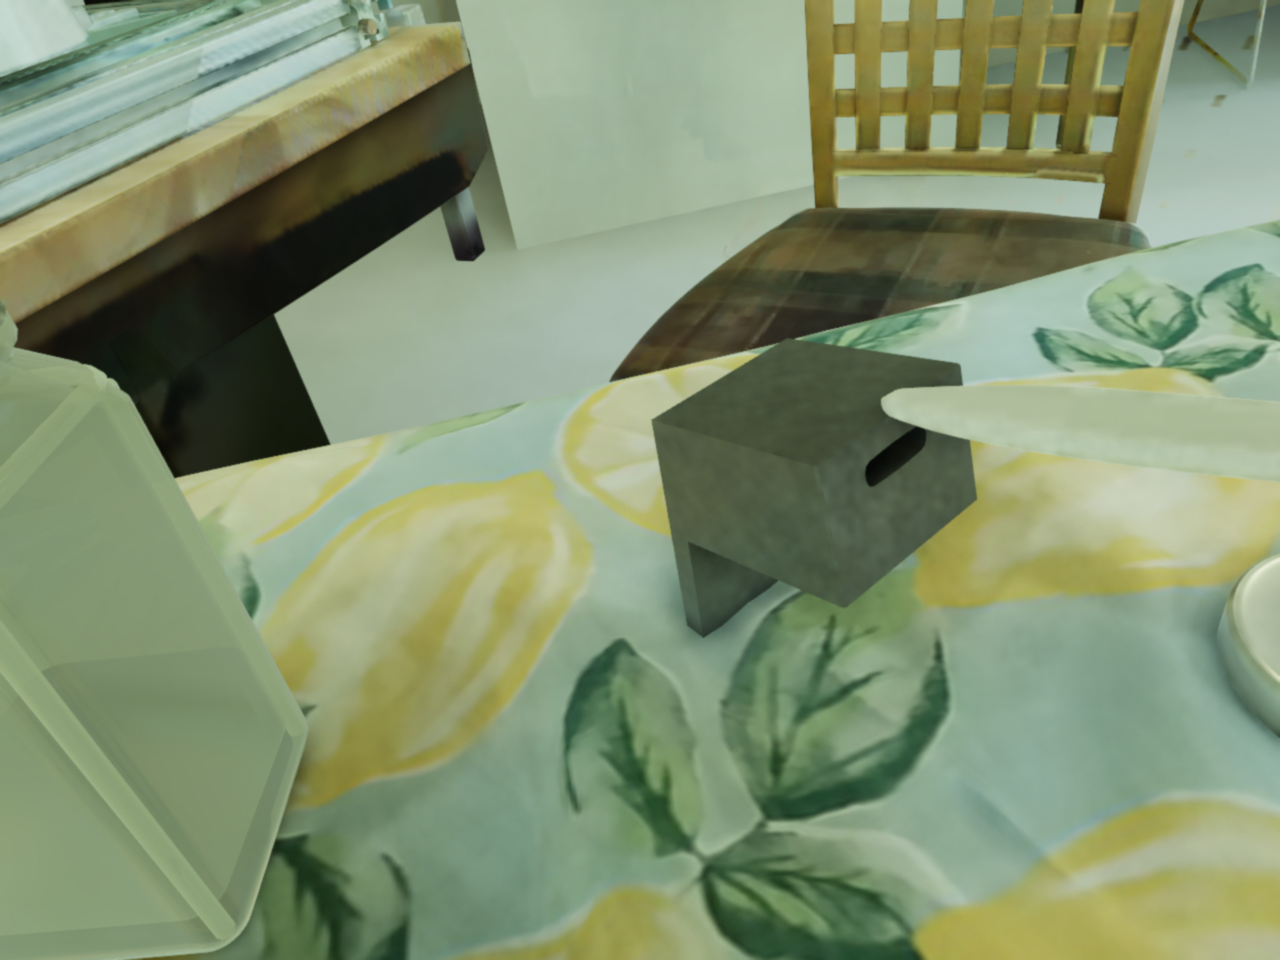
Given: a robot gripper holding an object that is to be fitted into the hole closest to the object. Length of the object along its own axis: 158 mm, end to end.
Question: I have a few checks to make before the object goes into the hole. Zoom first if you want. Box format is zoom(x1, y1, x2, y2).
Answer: zoom(700, 160, 1210, 670)
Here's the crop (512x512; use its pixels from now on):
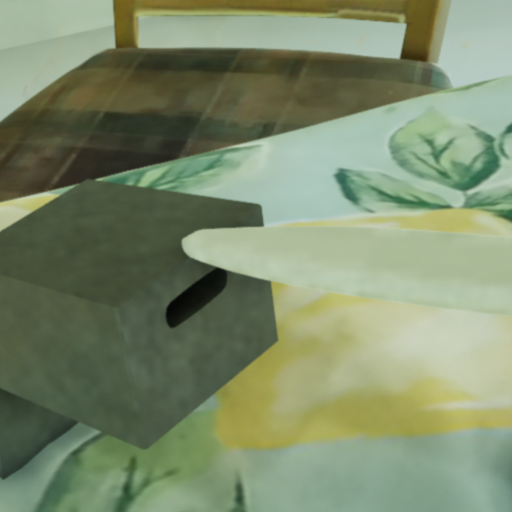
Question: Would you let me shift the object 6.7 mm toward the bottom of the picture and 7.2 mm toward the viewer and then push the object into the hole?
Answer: Not yet. That move goes the wrong way. Swing the object's tail end 4° toward the bottom of the picture and 4° toward the viewer, pivoting on its leading end. Move the object 6.7 mm toward the bottom of the picture and 7.2 mm away from the viewer. Then slide it straight in.
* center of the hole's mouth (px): (197, 296)
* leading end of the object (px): (183, 242)
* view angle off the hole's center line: 54°
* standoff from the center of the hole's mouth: 1.1 mm
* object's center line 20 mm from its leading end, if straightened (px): (323, 269)
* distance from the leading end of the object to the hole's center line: 9.9 mm
